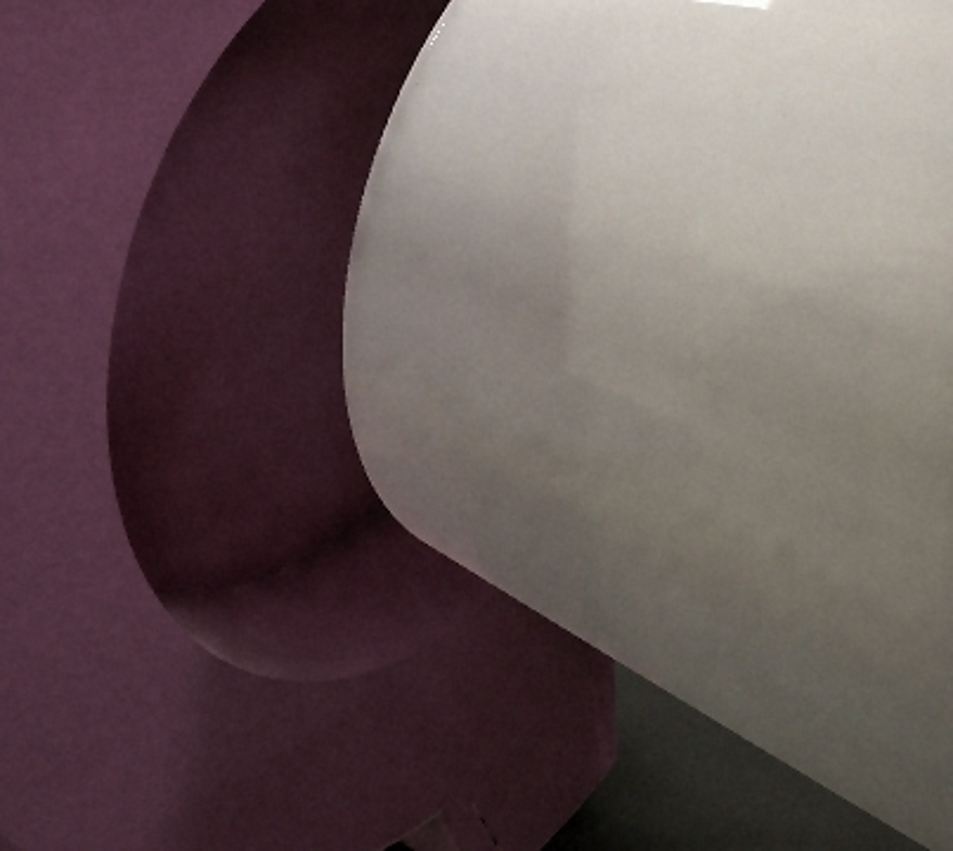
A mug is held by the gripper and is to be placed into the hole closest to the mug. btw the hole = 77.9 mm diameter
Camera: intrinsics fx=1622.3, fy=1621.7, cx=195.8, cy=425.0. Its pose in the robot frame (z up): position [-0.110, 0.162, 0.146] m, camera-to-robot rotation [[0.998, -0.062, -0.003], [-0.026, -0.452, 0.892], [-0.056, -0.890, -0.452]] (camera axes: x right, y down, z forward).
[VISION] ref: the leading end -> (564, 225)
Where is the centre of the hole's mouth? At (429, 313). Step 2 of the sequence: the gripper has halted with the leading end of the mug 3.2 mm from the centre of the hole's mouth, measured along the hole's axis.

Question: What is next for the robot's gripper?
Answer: Swing the mug's tail end 5 degrees closer to the camera, pivoting on its leading end. Shift the mug 12.2 mm down in the image and 11.6 mm closer to the camera. Then guide it straight in.
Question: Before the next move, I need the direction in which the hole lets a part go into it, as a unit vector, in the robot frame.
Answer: [-0.62, 0.79, 0.00]
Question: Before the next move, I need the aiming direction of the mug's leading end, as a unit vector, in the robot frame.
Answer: [-0.67, 0.74, 0.05]
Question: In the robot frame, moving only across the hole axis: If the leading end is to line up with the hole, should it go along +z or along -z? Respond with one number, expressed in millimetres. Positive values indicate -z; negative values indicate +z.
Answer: 5.4
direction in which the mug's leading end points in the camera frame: [-0.69, -0.34, 0.64]
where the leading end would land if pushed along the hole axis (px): (539, 218)
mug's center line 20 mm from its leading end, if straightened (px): (740, 276)
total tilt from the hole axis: 5 degrees
